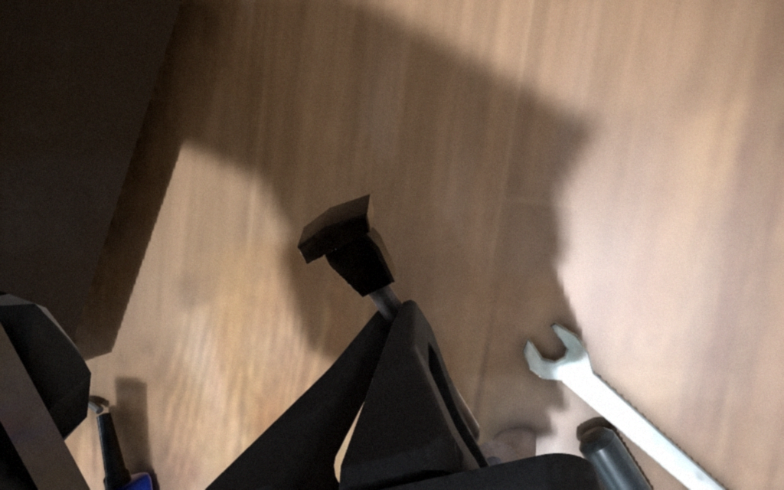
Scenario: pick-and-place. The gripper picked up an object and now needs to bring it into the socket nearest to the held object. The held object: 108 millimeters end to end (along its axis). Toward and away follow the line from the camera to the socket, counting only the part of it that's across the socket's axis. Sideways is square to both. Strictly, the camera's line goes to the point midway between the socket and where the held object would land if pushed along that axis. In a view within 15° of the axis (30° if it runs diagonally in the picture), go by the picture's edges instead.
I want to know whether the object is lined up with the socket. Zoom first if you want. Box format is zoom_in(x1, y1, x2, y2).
zoom_in(430, 390, 530, 490)
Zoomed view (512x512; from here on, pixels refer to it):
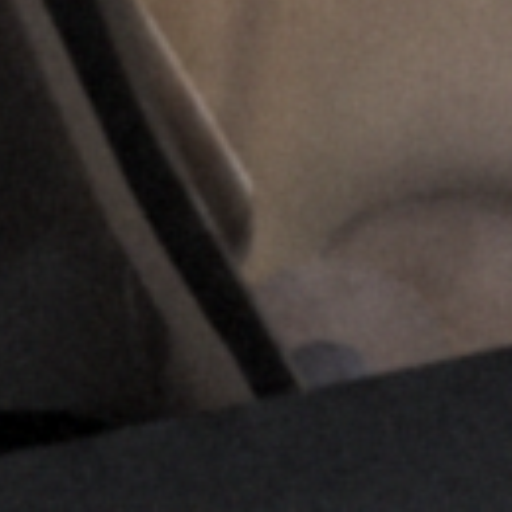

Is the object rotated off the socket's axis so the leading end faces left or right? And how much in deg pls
left, 1°

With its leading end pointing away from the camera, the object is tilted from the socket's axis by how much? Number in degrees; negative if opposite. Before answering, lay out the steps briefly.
Leading end at x=235, y=247
10 mm back along its center line: x=183, y=170
If it were straight, that would be at x=182, y=174
The difference has a component of 2.7 px away from the camera
At about 11.98 px/mm, that's 2.7 / 11.98 = 0.2 mm
Its back end leans asin(0.2 / 10) = 1° that way, so its leading end points toward the camera
Answer: -1

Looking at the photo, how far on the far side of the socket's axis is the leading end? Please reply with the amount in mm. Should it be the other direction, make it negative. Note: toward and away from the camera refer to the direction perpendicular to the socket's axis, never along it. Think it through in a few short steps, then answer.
Leading end at x=235, y=247, socket at x=317, y=397
Gap along the axis ≈ 16.8 mm
Pushed straight in, it lands at x=319, y=361
Its miss has a component of 27.1 px away from the camera
Scale that way ≈ 12.25 px/mm
Offset = 27.1 / 12.25 = 2.2 mm
Answer: 2.2
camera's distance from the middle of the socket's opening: 21.5 cm
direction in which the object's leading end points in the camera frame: [0.45, 0.74, 0.50]
